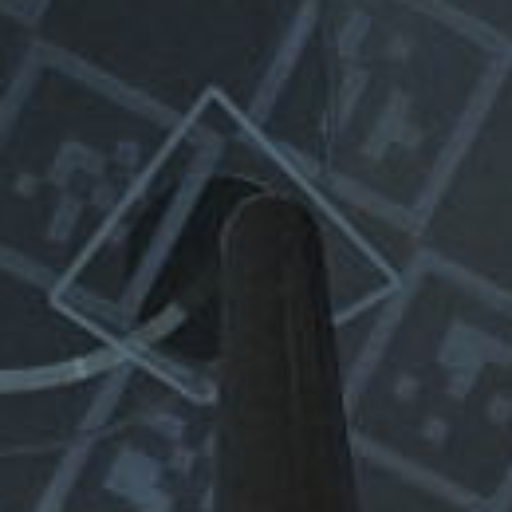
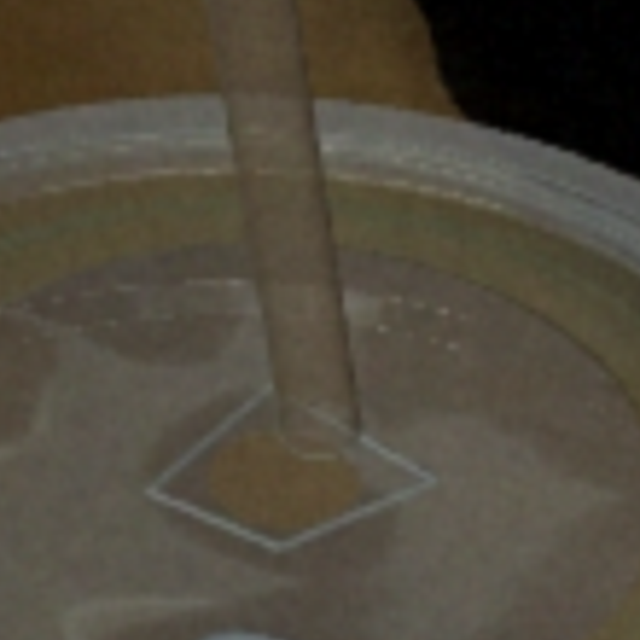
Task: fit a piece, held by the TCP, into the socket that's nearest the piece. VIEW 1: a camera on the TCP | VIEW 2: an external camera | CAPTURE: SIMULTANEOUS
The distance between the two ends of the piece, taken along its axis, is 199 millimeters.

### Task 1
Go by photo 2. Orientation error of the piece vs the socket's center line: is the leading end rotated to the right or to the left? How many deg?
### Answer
8 deg right
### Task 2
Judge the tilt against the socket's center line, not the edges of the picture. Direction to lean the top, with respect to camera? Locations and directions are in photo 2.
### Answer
Away from the camera.
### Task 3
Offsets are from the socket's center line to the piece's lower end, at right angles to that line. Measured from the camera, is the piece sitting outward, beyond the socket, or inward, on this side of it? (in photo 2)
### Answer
Outward
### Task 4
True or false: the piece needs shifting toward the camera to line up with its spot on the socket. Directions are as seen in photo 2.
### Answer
True
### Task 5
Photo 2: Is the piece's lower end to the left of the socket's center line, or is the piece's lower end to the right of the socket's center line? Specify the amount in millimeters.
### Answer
2 mm right
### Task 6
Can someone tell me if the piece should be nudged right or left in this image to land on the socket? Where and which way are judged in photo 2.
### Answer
It should be nudged left.
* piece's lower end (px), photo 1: (272, 243)
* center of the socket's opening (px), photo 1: (235, 250)
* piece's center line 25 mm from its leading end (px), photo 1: (275, 312)
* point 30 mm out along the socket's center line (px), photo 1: (319, 324)
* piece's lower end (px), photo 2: (323, 432)
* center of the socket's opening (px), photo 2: (297, 462)
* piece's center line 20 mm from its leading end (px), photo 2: (287, 219)
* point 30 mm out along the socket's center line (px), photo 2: (306, 126)
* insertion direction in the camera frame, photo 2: [-0.13, 0.73, 0.67]
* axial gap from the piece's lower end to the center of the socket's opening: 2 mm
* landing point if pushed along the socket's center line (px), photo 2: (322, 455)
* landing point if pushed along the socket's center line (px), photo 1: (266, 238)
